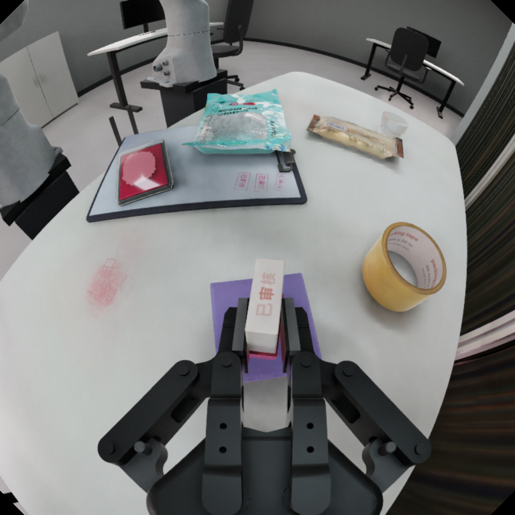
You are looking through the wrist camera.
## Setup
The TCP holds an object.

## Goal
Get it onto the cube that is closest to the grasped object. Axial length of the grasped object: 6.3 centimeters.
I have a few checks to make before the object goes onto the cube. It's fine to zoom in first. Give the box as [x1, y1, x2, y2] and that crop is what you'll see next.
[160, 290, 370, 500]
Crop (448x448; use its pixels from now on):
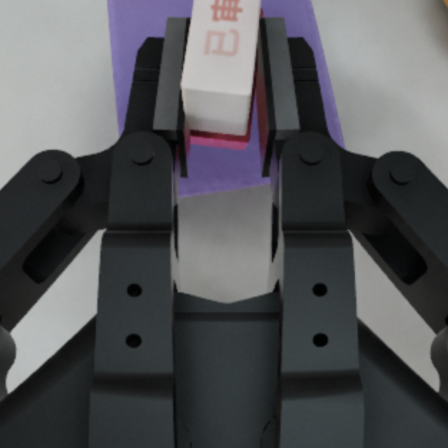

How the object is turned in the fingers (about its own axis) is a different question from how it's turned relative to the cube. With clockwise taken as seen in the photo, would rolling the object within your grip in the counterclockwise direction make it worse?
No

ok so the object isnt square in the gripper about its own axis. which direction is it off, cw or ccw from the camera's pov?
cw

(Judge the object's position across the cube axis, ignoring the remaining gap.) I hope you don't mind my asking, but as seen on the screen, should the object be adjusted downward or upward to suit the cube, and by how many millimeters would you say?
Upward, 4.0 mm

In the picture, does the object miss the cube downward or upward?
It misses downward in the picture.

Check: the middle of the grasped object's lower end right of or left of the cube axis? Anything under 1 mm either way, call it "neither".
neither

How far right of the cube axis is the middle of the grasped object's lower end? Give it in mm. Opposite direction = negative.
-0.1

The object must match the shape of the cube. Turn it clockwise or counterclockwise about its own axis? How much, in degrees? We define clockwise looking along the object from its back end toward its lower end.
Counterclockwise, 16 deg

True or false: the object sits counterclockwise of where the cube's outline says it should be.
False.

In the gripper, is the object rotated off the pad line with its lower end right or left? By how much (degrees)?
0 deg

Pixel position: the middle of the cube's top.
(222, 75)

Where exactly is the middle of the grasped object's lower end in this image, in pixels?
(223, 85)

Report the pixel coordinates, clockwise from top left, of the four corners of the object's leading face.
(202, 24), (258, 31), (245, 150), (185, 143)

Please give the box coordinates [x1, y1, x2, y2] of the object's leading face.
[185, 24, 258, 150]

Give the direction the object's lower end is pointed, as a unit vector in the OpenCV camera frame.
[0.02, 0.51, 0.86]

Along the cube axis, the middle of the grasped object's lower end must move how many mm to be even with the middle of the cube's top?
Hard to tell from nearly end-on: about 0 to 8 mm. A side view would settle it.

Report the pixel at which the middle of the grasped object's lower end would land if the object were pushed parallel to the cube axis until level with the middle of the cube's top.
(222, 88)
